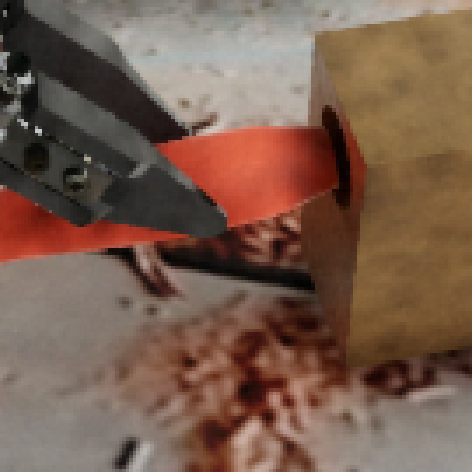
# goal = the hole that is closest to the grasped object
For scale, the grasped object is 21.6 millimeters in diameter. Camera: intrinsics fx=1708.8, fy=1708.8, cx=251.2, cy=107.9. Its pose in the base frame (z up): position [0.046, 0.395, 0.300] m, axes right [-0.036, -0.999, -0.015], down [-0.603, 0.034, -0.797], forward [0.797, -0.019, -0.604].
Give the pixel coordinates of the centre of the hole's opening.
(335, 157)
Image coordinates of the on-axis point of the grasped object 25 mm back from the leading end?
(222, 179)
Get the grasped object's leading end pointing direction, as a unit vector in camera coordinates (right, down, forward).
[0.98, -0.20, 0.09]
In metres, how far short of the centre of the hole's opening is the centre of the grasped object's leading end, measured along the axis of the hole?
0.0012 m
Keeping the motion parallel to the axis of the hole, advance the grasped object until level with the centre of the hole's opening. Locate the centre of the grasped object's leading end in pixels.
(335, 156)
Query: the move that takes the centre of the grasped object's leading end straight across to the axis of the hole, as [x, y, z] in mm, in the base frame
[0.1, 0.0, -0.4]
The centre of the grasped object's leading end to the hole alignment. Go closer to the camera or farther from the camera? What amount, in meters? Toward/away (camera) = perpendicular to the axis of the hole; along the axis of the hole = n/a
Hard to tell from this view: somewhere between 0.0120 m closer and 0.0020 m farther. I'd look again from closer, or from another side.
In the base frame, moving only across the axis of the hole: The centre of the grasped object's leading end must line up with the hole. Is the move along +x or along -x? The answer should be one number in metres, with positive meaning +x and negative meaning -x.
0.0001
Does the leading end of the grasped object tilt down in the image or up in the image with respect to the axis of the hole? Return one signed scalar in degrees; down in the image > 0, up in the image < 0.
-2
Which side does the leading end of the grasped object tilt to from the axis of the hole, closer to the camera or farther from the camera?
closer
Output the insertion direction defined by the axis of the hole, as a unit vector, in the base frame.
[0.22, -0.98, 0.00]
